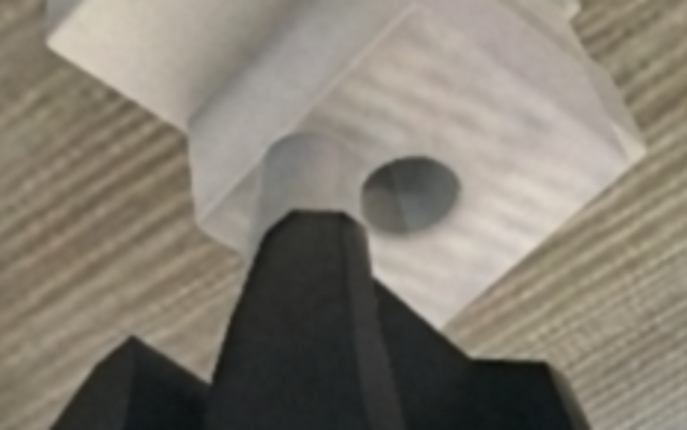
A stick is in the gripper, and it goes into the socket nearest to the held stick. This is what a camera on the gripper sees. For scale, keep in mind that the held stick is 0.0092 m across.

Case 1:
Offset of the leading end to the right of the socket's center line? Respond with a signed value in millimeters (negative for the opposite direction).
-8.2

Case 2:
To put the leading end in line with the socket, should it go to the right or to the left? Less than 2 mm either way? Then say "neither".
Right

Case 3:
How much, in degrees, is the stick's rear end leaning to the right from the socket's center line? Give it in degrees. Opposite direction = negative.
-10

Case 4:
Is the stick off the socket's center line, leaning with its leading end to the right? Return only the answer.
Yes

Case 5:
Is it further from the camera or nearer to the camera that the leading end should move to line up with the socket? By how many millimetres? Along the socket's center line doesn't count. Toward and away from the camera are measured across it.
7.7 mm further

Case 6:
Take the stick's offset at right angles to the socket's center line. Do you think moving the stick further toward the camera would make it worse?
Yes
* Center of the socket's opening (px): [409, 201]
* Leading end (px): [310, 172]
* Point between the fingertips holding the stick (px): [291, 363]
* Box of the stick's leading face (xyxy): [258, 129, 362, 213]
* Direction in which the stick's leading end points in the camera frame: [0.09, -0.51, 0.86]
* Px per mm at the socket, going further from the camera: 8.1
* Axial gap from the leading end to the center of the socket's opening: 2.0 mm
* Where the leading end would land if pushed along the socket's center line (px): [307, 158]
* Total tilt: 11 deg
